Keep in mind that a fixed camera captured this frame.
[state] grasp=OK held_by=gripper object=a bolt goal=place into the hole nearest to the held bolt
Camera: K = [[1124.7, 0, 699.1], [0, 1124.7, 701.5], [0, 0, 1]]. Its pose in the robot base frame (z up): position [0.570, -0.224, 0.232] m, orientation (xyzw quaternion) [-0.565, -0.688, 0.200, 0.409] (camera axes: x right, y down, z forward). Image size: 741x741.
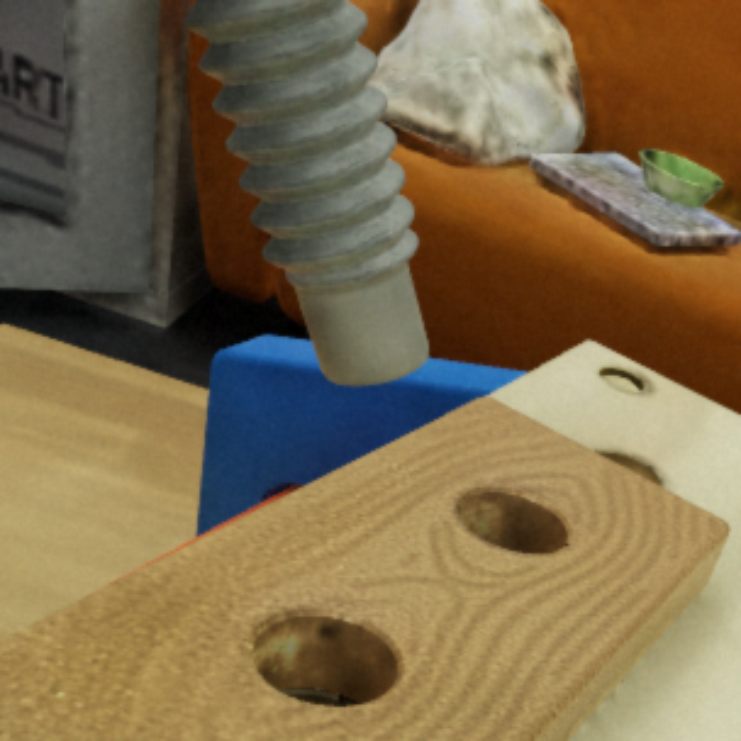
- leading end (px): (377, 365)
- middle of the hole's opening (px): (327, 655)
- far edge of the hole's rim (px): (335, 613)
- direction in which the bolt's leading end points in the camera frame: [0.09, 0.75, 0.65]
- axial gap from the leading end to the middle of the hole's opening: 30 mm
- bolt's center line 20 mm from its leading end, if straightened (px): (426, 97)
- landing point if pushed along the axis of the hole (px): (324, 652)
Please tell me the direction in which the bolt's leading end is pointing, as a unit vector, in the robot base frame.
[-0.06, 0.42, -0.91]
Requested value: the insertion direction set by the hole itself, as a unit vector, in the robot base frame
[0.00, 0.00, -1.00]
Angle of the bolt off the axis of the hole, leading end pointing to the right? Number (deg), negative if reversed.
25
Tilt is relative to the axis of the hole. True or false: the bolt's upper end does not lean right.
true
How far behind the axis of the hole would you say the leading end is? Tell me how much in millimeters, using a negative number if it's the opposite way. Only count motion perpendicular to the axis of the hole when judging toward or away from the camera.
0
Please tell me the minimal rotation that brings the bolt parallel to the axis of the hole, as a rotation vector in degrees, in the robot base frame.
[-25, -3, 0]
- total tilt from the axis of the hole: 25°
